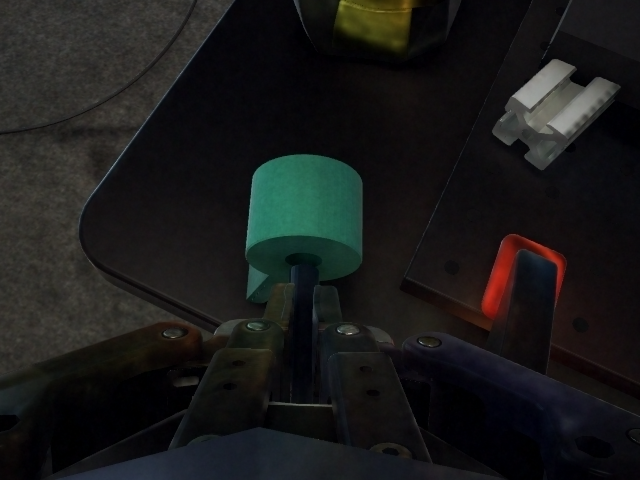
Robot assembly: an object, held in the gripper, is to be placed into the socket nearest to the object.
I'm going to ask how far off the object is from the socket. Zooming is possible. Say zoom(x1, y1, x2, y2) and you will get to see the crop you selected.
zoom(240, 240, 380, 380)
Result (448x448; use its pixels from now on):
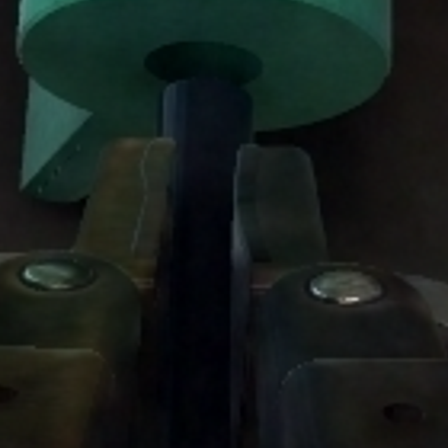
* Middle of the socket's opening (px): [204, 65]
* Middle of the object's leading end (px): [205, 98]
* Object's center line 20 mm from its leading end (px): [199, 281]
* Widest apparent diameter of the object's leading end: 98 px
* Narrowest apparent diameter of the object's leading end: 46 px
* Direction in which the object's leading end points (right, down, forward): [0.02, -0.85, 0.52]
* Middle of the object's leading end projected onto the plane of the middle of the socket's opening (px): [206, 73]
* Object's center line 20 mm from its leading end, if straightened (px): [196, 288]
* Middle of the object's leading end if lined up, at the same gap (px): [202, 90]
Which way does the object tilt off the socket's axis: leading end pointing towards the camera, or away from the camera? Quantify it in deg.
Away, 6°
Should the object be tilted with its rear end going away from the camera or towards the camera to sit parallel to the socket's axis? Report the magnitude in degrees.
Away, 6°
